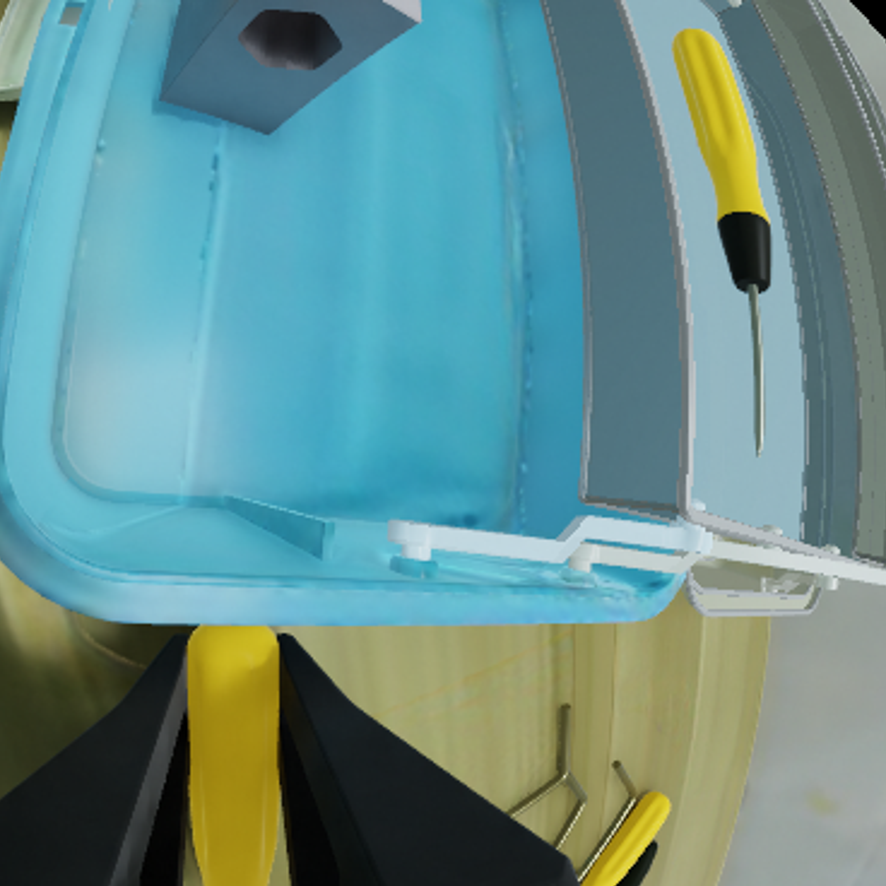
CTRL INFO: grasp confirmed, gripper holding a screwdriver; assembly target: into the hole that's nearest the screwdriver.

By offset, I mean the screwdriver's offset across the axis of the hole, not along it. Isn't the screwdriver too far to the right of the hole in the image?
No

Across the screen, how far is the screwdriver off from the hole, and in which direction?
2.0 mm to the left

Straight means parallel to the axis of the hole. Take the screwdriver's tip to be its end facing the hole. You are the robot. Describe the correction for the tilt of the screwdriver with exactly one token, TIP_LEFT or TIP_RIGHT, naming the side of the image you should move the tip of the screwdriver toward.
TIP_RIGHT

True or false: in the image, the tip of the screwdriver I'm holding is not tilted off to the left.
False

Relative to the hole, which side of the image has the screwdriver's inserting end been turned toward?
Left
